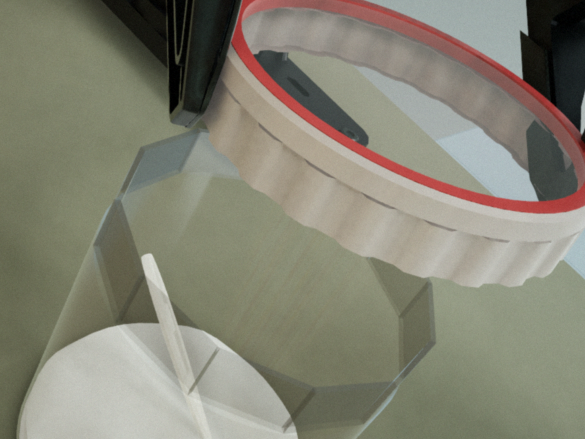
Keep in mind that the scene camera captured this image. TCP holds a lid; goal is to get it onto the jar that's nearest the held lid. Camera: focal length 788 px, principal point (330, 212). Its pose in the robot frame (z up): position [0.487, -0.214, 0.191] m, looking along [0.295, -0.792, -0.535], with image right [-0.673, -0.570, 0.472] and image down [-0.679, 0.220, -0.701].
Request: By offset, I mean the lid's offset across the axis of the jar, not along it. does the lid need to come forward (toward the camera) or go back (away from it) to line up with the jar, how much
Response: forward, 10 mm
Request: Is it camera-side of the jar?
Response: No.
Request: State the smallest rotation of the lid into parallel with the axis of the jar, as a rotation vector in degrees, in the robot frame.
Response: [1, -7, 0]
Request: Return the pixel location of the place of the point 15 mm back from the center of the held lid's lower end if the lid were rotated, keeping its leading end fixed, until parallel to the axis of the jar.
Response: (424, 93)
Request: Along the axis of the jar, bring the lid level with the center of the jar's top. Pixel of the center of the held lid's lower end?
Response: (324, 239)
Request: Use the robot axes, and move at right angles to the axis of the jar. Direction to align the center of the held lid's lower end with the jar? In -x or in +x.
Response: +x
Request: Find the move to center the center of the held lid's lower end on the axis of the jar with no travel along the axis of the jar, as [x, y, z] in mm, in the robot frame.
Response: [2.1, 11.7, 0.0]
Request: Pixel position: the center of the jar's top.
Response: (288, 245)
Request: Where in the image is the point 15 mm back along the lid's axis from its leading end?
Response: (417, 88)
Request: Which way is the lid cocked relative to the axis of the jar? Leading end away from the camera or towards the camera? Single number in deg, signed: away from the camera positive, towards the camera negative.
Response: -1
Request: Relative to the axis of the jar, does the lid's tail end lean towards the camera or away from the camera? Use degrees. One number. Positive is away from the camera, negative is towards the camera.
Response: 1
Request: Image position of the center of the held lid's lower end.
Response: (387, 147)
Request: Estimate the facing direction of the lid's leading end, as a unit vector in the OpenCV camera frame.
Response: [-0.38, 0.77, 0.51]
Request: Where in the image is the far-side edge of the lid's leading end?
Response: (424, 88)
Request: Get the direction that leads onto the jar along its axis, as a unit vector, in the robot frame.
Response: [0.00, 0.00, -1.00]
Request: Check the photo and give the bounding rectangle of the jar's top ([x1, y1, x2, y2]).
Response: [115, 129, 436, 394]
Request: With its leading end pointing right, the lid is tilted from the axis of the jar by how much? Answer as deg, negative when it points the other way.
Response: 7
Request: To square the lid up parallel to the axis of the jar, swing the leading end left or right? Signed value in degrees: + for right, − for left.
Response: -7
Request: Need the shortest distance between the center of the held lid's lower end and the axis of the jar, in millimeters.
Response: 12 mm
